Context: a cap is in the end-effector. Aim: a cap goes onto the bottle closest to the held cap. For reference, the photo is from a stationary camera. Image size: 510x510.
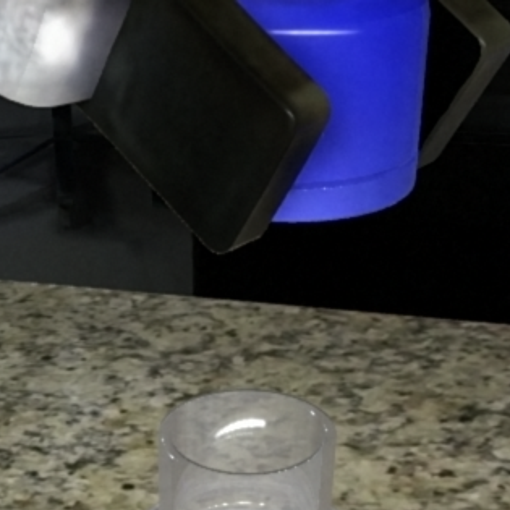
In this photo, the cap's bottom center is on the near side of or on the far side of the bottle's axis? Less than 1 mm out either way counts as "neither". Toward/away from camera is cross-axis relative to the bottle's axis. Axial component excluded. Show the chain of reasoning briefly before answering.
Bottom at (292, 180), bottle at (246, 431)
Gap along the axis ≈ 33.5 mm
Pushed straight on, it lands at (281, 410)
Its miss has a component of 22.2 px to the far side
Scale that way ≈ 3.52 px/mm
Offset = 22.2 / 3.52 = 6.3 mm
Answer: Far side

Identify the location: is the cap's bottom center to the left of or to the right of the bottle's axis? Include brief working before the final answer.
Bottom at (292, 180), bottle at (246, 431)
Gap along the axis ≈ 33.5 mm
Pushed straight on, it lands at (281, 410)
Its miss has a component of 33.7 px right
Scale that way ≈ 7.02 px/mm
Offset = 33.7 / 7.02 = 4.8 mm
Answer: Right

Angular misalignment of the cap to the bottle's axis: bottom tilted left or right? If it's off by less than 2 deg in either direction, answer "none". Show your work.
Bottom at (292, 180)
20 mm back along its center line: (300, 12)
If it were straight, that would be at (300, 13)
The difference has a component of 0.3 px right
At about 8.49 px/mm, that's 0.3 / 8.49 = 0.0 mm
Its tail end leans asin(0.0 / 20) = 0° that way
Answer: none

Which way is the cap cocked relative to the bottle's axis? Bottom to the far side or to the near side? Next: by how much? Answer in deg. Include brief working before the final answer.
Bottom at (292, 180)
20 mm back along its center line: (300, 12)
If it were straight, that would be at (300, 13)
The difference has a component of 1.3 px to the far side
At about 2.17 px/mm, that's 1.3 / 2.17 = 0.6 mm
Its tail end leans asin(0.6 / 20) = 2° that way, so its bottom points to the near side
Answer: Near side, 2 deg

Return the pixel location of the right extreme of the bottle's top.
(337, 433)

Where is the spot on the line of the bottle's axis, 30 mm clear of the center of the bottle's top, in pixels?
(252, 226)

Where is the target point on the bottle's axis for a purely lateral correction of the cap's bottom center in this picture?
(253, 198)
